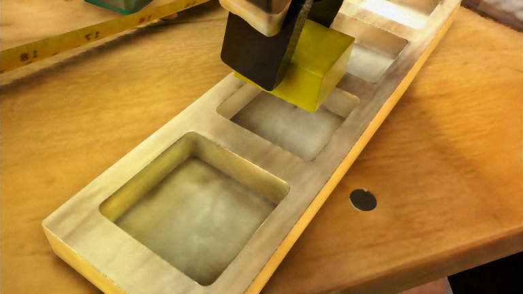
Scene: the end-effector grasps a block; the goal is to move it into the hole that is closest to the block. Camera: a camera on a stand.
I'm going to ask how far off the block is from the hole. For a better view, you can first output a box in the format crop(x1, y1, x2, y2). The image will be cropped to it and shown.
crop(130, 0, 420, 290)
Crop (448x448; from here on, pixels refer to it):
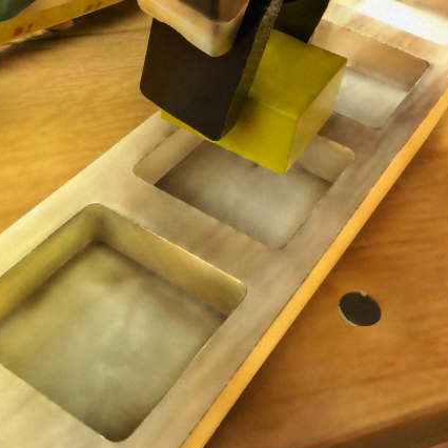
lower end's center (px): [248, 116]
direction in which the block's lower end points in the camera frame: [-0.12, 0.67, 0.73]
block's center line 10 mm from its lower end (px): [255, 81]
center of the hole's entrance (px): [247, 162]

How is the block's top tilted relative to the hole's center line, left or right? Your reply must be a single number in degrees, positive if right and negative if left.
2

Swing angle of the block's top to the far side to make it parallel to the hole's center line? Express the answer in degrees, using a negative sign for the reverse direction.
0

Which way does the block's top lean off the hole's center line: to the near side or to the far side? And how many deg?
0°

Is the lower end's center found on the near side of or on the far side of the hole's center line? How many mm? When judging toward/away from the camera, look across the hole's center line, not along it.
far side, 13.1 mm

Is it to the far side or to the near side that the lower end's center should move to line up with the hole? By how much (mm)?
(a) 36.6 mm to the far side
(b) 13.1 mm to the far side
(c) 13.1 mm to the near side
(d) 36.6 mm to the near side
c

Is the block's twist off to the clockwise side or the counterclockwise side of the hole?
counterclockwise

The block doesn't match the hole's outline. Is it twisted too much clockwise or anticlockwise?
anticlockwise
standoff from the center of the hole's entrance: 2.8 mm

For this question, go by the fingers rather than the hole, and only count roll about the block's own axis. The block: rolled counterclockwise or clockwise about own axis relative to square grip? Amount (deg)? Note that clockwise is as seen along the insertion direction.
counterclockwise, 3°
